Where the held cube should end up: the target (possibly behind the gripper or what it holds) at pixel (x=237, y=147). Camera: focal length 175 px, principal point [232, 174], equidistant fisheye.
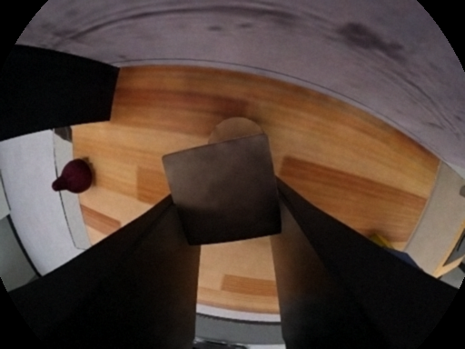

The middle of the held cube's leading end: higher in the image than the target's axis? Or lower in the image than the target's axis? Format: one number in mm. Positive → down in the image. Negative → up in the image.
8
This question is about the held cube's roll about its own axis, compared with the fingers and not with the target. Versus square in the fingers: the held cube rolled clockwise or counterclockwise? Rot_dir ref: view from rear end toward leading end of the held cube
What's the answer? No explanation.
counterclockwise
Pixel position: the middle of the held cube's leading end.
[227, 184]
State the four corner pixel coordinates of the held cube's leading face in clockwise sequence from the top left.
[176, 151], [262, 132], [275, 214], [197, 226]
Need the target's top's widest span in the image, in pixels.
61 px
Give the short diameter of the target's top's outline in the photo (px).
59 px
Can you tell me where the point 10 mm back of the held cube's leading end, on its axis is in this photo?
[224, 194]
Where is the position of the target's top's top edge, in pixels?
[238, 116]
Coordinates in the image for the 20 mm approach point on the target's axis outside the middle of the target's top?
[235, 156]
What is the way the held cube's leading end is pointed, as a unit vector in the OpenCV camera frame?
[0.05, -0.23, 0.97]
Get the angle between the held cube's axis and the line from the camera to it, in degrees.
17°
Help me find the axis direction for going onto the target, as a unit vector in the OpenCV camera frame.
[0.07, -0.30, 0.95]
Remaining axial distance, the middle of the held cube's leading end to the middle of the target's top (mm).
Can't tell exactly from nearly end-on: about 24 to 35 mm. A look from the side would help.
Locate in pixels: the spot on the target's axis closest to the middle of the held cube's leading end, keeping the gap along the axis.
[234, 160]
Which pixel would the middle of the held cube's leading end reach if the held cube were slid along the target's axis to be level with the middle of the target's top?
[232, 164]
